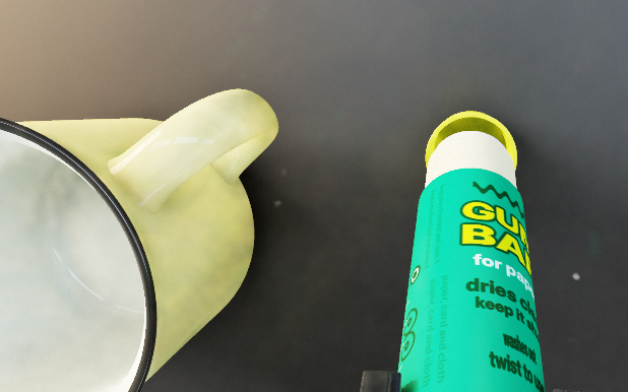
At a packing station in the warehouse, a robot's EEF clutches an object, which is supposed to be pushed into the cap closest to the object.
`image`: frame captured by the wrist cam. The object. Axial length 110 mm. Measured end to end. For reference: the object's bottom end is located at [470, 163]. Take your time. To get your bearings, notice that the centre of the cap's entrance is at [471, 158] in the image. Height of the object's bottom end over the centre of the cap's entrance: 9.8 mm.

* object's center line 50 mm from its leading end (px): [470, 279]
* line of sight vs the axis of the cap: 6°
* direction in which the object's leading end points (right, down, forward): [0.05, -0.57, 0.82]
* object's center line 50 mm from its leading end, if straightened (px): [472, 188]
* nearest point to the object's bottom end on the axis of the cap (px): [471, 161]
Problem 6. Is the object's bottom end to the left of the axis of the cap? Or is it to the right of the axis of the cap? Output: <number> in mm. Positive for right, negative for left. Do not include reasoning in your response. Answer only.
-0.2
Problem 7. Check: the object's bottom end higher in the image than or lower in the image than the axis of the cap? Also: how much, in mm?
lower, 0.5 mm
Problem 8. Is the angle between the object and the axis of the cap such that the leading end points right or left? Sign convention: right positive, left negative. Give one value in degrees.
0
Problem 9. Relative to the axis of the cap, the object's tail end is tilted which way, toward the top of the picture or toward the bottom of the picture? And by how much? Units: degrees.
down, 28°
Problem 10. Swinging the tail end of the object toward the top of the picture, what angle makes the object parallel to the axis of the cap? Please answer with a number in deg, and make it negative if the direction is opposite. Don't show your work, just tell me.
28
